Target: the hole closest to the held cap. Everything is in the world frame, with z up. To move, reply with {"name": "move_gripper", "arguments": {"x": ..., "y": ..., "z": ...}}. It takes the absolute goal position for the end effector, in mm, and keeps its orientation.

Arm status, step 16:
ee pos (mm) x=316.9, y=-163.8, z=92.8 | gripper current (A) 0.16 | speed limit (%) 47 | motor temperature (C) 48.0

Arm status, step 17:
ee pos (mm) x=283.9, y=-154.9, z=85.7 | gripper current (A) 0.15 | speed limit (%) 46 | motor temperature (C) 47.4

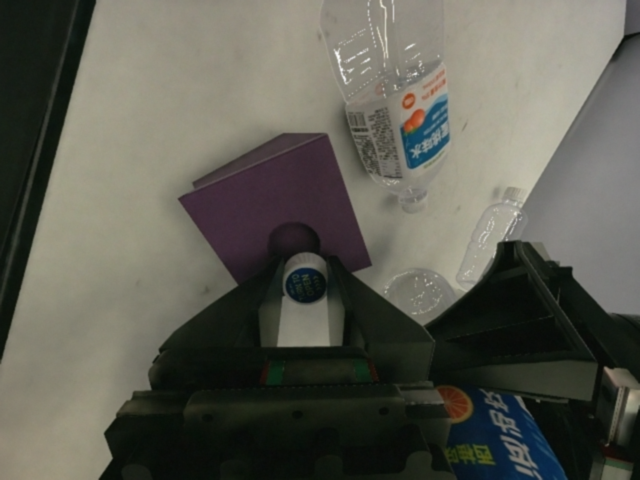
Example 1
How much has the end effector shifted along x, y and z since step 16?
x=-33.0, y=8.9, z=-7.1
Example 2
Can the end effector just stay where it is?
{"name": "move_gripper", "arguments": {"x": 283.9, "y": -154.9, "z": 85.7}}
